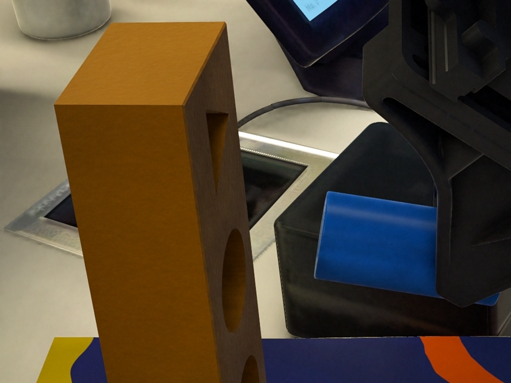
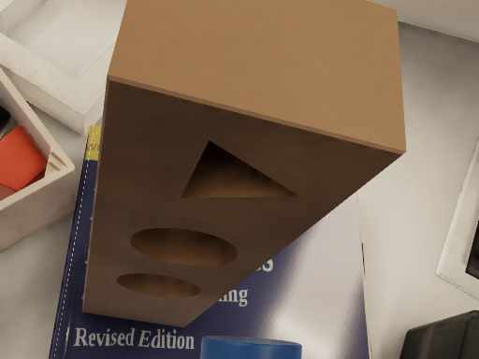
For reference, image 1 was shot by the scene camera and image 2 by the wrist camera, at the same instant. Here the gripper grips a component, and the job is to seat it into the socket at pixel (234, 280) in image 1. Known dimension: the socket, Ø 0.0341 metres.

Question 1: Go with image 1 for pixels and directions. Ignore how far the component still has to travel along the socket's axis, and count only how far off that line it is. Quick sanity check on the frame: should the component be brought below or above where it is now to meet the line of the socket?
Below
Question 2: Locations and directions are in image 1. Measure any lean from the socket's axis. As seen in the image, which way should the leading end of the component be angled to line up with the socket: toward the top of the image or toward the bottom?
bottom
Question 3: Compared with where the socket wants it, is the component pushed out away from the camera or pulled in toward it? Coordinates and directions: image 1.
Pushed out
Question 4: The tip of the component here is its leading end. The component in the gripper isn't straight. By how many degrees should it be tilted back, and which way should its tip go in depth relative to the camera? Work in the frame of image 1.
11°, tip away from the camera
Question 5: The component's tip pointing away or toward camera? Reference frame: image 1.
toward
